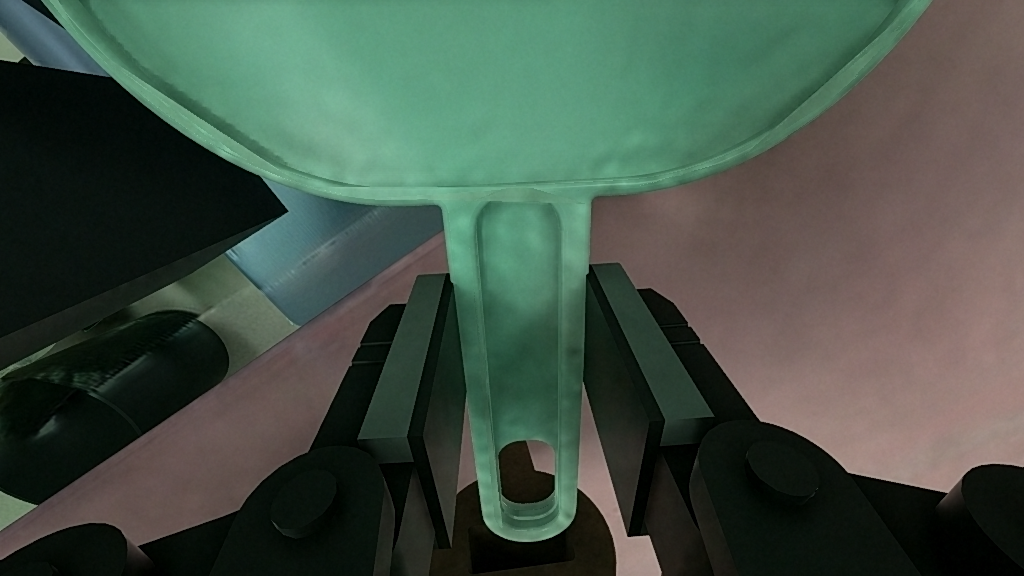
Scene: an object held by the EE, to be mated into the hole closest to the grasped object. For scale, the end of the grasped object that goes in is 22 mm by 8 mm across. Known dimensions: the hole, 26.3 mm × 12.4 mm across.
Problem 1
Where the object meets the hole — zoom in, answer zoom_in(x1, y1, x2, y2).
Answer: zoom_in(310, 126, 760, 576)
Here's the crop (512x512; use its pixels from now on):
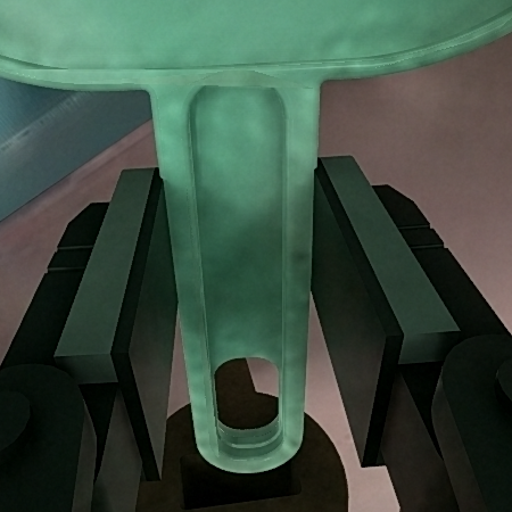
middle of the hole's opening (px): (238, 474)
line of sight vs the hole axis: 36°
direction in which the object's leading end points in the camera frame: [0.05, 0.92, 0.39]
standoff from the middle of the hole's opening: 0.0079 m
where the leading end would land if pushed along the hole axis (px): (250, 483)
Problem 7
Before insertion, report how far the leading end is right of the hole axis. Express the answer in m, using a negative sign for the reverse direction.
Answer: 0.0027
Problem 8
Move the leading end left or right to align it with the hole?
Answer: left
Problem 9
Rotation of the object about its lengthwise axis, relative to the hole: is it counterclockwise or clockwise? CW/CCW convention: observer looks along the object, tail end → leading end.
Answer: clockwise
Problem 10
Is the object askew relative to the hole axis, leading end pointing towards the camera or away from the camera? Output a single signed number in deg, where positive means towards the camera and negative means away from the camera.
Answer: -1
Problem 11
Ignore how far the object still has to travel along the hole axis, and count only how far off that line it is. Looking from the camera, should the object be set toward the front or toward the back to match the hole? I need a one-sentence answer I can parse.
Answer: It should be set toward the back.
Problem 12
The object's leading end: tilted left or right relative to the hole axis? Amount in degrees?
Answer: 0°
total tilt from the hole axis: 1°
